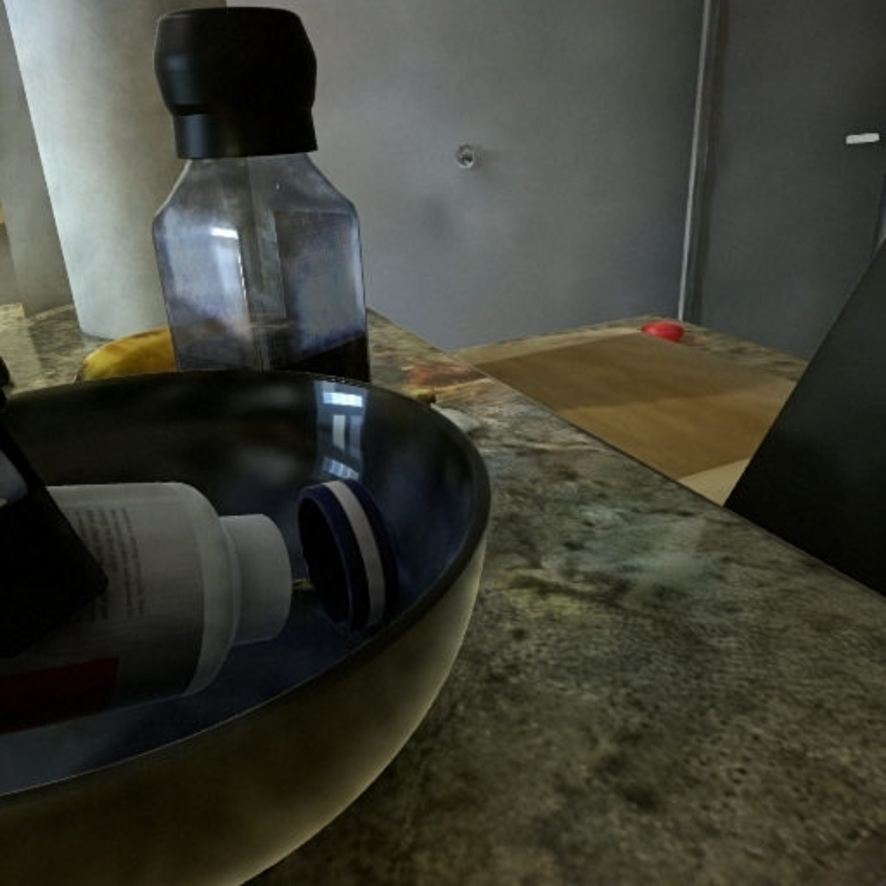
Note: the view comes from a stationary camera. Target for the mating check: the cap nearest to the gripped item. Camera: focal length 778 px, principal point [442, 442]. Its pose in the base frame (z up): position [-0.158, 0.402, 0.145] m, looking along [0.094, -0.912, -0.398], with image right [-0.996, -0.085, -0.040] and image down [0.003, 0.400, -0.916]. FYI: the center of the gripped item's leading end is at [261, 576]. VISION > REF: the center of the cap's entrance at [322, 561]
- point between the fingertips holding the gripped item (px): [32, 585]
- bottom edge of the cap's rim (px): [341, 627]
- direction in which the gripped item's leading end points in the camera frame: [0.77, -0.01, 0.64]
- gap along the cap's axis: 15.9 mm
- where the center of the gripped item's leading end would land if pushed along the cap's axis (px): [320, 558]
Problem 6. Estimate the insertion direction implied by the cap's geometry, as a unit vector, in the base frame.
[-0.83, -0.56, 0.00]
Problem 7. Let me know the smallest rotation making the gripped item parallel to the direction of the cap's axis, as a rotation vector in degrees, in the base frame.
[-9, 14, -9]
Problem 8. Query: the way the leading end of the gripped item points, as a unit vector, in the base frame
[-0.70, -0.65, -0.28]
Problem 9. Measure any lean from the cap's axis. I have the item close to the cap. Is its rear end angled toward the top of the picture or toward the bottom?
Top
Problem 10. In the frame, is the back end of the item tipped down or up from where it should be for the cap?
up
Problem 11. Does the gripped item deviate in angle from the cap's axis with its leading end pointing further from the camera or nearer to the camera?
further
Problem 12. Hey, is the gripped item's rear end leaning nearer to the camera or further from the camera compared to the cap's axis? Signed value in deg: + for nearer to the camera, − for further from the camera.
16
